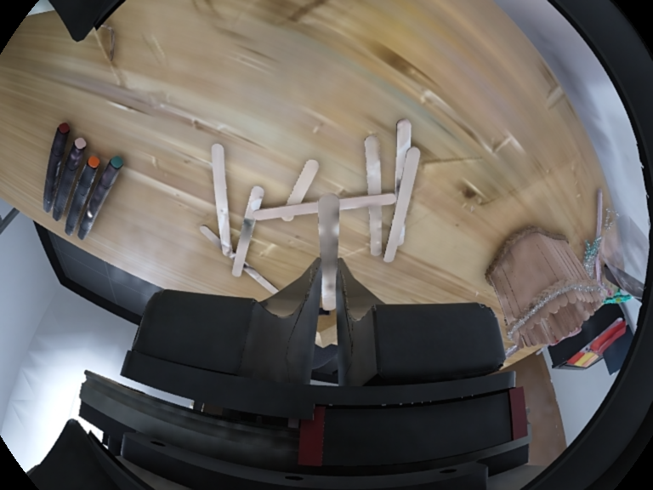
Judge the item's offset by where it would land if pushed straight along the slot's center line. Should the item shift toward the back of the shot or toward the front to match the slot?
Toward the back
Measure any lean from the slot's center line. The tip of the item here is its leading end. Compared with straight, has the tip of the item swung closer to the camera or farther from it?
farther
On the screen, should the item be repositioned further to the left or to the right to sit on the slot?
It should be repositioned further to the left.
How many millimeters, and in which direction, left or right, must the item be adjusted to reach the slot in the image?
7 mm, left
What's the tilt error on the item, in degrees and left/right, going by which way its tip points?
3° left
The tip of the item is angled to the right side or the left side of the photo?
It is angled to the left side.
